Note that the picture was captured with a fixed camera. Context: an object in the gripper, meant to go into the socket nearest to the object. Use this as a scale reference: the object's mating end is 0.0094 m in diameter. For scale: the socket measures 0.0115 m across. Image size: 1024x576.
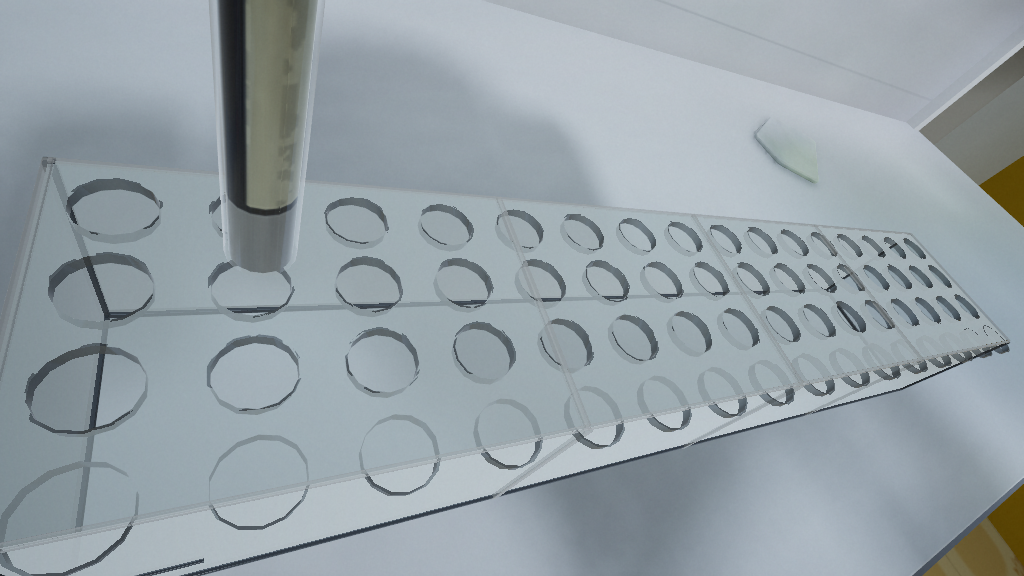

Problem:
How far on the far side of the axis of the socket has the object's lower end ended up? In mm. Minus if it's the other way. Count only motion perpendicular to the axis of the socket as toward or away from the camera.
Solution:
-1.2
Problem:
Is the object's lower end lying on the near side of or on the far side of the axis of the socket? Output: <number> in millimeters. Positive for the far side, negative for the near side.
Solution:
-1.2
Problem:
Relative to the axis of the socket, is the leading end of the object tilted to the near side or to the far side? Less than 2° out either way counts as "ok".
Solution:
ok
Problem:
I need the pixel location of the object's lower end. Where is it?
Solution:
[261, 250]
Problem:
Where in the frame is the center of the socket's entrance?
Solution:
[252, 285]
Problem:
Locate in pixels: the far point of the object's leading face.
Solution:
[261, 225]
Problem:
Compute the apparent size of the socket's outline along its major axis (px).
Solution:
81 px
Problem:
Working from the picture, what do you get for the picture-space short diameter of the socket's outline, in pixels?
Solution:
58 px
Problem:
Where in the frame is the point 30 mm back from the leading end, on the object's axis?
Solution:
[267, 63]
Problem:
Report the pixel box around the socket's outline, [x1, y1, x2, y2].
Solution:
[210, 256, 291, 315]
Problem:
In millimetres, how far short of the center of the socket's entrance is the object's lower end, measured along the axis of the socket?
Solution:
10.6 mm
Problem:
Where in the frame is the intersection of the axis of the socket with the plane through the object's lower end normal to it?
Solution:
[252, 243]
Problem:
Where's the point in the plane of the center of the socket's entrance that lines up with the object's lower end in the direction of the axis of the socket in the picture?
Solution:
[260, 291]
